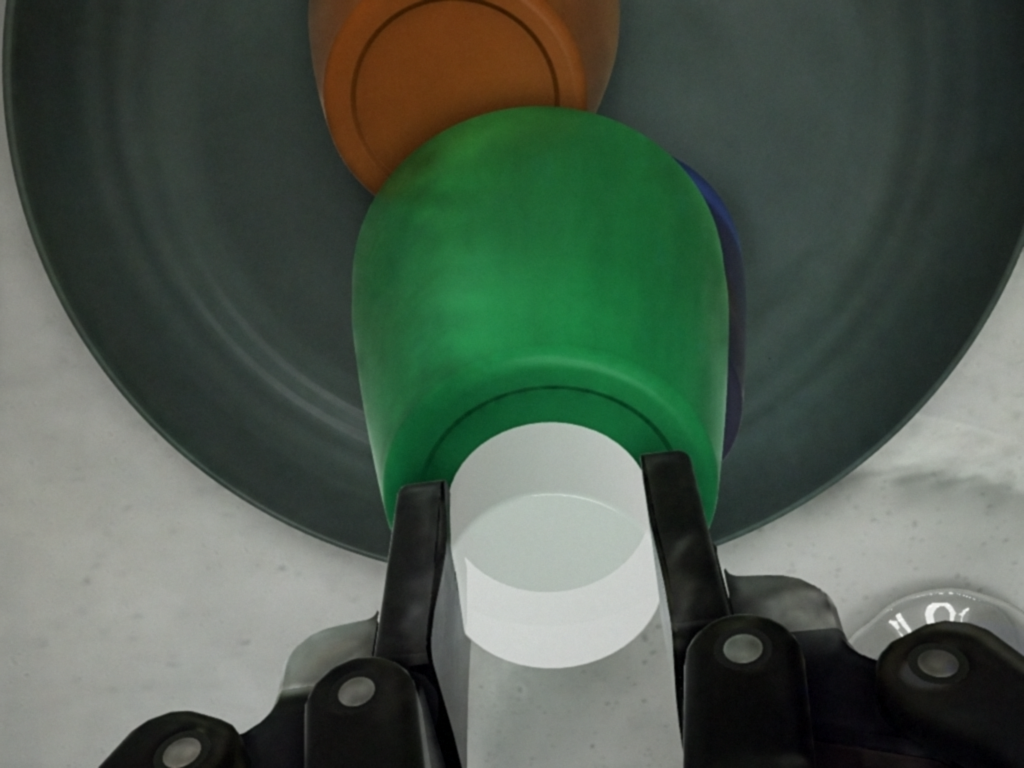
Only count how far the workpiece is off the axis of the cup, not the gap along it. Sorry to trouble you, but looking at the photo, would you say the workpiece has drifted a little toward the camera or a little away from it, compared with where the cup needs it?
toward
